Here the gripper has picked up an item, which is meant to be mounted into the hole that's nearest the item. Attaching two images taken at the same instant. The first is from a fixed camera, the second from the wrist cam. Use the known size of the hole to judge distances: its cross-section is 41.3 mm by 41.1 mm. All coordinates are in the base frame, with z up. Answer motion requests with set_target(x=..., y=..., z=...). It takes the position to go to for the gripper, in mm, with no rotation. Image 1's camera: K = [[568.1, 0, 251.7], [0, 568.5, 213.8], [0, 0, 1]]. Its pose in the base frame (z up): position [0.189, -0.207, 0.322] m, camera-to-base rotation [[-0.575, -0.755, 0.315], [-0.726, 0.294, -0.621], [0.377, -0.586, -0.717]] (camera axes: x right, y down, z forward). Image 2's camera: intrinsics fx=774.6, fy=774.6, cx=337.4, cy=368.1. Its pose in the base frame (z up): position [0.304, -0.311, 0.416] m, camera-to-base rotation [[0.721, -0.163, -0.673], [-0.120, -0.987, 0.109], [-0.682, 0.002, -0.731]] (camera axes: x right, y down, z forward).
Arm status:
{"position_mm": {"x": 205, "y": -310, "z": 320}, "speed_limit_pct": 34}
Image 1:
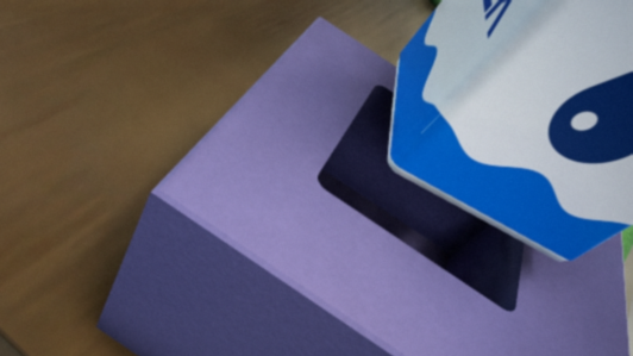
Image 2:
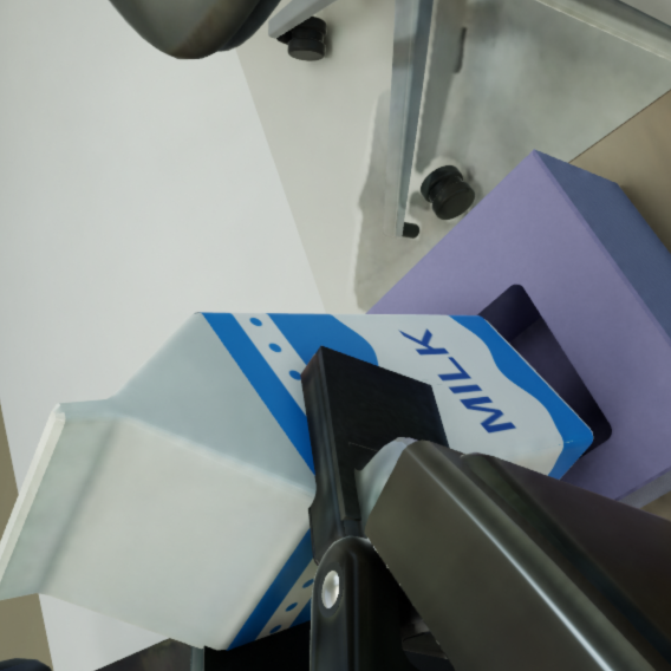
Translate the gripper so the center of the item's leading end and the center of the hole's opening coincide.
set_target(x=204, y=-304, z=314)
